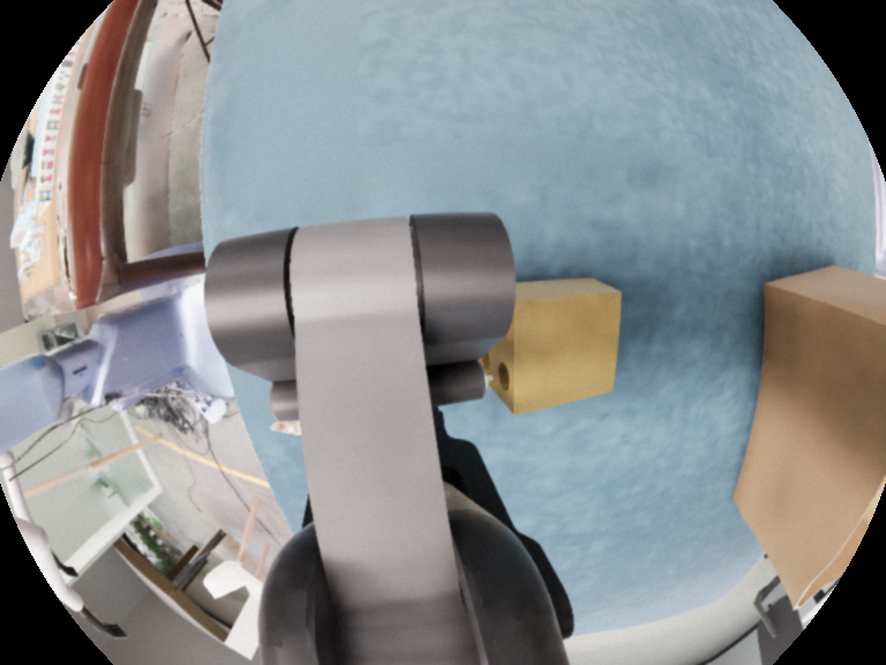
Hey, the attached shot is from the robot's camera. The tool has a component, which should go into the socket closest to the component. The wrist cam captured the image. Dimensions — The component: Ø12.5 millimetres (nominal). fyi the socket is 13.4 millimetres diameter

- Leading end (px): (492, 376)
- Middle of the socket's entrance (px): (503, 376)
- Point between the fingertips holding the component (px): (393, 407)
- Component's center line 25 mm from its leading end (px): (442, 389)
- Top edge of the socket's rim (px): (501, 362)
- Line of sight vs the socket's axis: 70 deg
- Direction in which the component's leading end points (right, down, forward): [0.91, -0.17, 0.39]
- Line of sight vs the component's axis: 61 deg
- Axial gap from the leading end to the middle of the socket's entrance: 0.007 m
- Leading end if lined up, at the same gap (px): (490, 378)
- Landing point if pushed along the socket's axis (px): (505, 374)

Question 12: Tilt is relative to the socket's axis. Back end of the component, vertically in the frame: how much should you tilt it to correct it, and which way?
5°, up

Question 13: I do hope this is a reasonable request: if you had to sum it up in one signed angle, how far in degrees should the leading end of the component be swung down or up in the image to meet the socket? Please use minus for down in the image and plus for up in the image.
-5°

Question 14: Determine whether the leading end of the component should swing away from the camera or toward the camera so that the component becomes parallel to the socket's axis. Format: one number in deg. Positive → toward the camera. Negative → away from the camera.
12

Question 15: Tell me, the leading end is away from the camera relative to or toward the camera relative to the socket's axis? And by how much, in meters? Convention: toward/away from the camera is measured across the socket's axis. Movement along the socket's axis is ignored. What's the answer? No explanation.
Toward, 0.003 m
